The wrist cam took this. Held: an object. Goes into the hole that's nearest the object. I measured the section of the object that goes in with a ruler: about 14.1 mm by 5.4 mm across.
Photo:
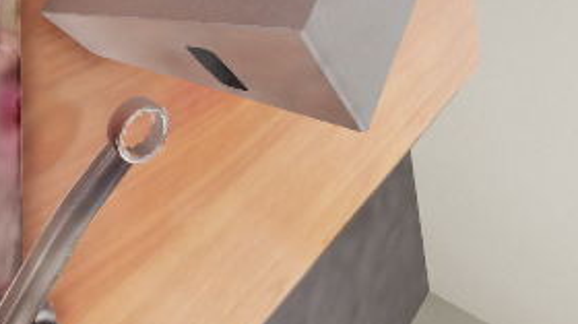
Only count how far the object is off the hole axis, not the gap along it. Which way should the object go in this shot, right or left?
It should go right.

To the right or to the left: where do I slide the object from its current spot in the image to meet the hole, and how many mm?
To the right, 8 mm

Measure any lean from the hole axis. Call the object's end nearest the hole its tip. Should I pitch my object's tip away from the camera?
Yes.

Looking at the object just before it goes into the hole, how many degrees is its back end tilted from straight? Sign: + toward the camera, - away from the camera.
-6°

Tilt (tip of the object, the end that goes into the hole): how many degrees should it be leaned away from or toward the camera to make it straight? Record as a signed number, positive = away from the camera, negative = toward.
6°

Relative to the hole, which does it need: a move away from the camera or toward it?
toward

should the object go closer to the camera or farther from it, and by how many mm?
closer to the camera, 6 mm
